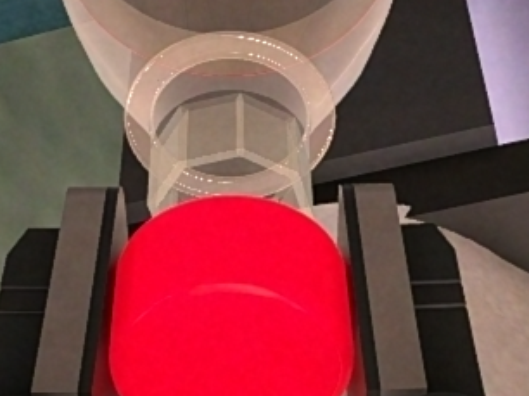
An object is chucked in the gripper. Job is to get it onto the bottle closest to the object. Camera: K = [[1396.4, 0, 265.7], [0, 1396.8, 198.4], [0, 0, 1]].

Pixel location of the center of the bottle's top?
[230, 212]
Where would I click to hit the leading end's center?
[231, 275]
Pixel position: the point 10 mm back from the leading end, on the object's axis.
[231, 332]
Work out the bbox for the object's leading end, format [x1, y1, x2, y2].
[116, 188, 344, 353]
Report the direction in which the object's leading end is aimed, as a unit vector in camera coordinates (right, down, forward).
[-0.02, -0.66, 0.75]
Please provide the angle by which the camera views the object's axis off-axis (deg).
44
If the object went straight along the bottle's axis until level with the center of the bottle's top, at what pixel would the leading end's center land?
[231, 162]
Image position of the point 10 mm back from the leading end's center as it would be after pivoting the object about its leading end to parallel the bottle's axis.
[230, 332]
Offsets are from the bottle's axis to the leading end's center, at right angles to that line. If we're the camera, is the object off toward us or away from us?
toward us
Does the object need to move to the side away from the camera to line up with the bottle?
Yes
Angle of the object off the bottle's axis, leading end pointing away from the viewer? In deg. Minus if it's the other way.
0
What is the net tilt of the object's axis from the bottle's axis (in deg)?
1
